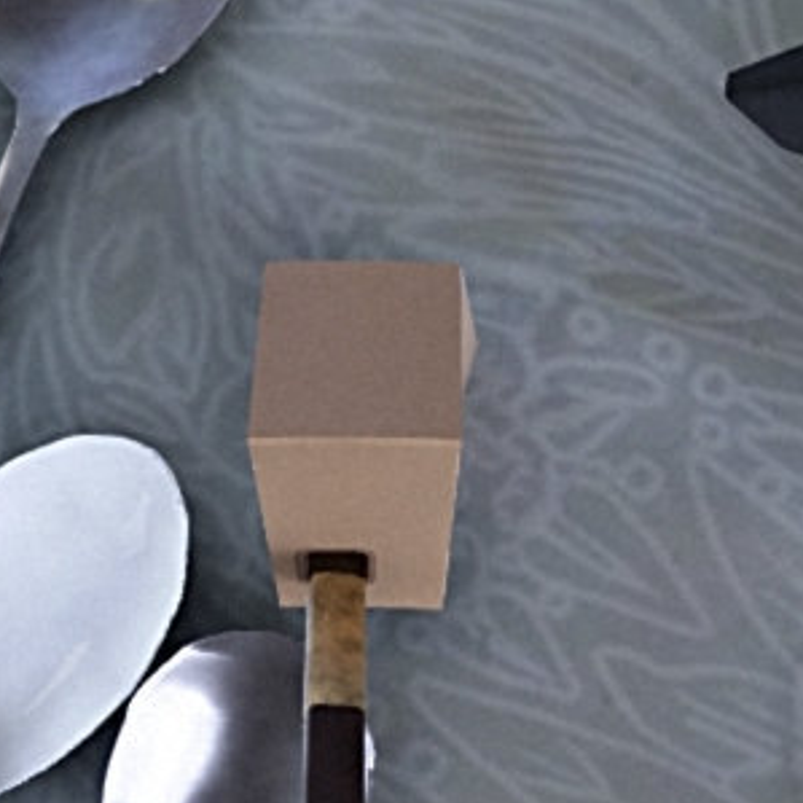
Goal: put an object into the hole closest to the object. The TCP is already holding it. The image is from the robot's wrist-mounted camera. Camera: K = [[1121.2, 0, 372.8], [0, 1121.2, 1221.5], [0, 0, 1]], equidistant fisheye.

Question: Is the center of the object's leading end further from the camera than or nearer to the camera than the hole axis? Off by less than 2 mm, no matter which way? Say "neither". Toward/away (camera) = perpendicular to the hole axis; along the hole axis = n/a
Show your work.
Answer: Leading end at (336, 586), hole at (335, 567)
Gap along the axis ≈ 2.7 mm
Pushed straight in, it lands at (337, 568)
Its miss has a component of 1.0 px further from the camera
Scale that way ≈ 3.64 px/mm
Offset = 1.0 / 3.64 = 0.3 mm
Answer: neither
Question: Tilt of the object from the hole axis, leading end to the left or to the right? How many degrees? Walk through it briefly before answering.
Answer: Leading end at (336, 586)
30 mm back along its center line: (333, 776)
If it were straight, that would be at (327, 801)
The difference has a component of 5.0 px to the right
At about 8.51 px/mm, that's 5.0 / 8.51 = 0.6 mm
Its back end leans asin(0.6 / 30) = 1° that way, so its leading end points to the left
Answer: Left, 1°
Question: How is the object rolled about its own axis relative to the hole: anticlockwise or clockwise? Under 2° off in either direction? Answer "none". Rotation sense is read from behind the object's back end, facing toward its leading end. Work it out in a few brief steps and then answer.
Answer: Across its leading end, its midline runs from (309, 583) to (363, 588)
Matched to the hole, that would run from (308, 586) to (364, 585)
So it's rolled about 10° clockwise
Answer: Clockwise
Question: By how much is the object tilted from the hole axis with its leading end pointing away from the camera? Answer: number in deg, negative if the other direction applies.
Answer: +13
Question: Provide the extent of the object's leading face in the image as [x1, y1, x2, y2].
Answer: [305, 566, 368, 605]
